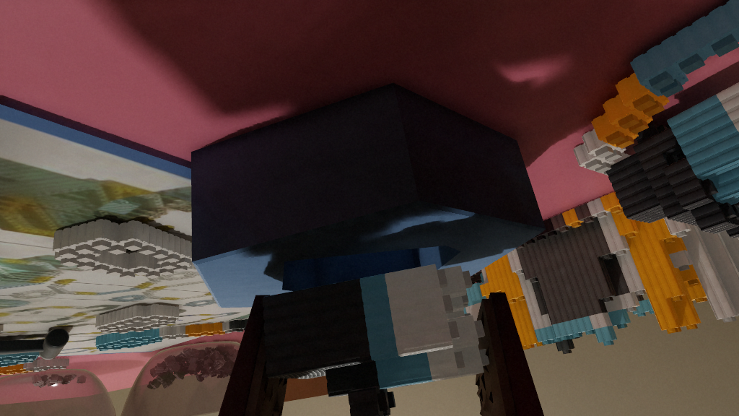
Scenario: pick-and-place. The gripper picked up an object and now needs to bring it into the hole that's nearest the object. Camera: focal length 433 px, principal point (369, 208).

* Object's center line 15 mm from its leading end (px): (386, 352)
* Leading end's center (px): (377, 293)
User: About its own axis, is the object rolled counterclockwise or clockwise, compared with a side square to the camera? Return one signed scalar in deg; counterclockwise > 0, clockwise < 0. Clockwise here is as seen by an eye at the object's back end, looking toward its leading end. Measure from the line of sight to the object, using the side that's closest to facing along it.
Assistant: 7
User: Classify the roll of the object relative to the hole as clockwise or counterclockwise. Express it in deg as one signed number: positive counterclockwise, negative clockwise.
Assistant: 21
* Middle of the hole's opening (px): (367, 273)
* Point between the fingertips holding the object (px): (380, 322)
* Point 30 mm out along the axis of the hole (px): (384, 384)
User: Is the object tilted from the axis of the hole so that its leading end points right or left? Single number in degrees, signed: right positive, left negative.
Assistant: 1
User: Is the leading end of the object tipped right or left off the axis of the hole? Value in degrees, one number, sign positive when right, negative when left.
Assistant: 1
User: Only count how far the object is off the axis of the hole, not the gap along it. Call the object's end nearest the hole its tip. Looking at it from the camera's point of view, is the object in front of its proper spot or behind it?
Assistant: front
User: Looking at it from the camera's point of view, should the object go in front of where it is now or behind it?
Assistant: behind
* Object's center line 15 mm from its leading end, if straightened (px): (386, 352)
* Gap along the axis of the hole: 7.8 mm
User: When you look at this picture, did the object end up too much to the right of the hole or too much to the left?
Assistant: right
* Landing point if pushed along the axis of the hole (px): (372, 264)
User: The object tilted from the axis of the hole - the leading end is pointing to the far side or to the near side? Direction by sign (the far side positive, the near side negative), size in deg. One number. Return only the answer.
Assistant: 2
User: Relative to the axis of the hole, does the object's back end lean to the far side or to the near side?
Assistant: Near side
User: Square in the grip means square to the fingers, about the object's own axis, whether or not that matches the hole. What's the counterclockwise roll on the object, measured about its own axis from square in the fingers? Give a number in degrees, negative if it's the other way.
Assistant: 7
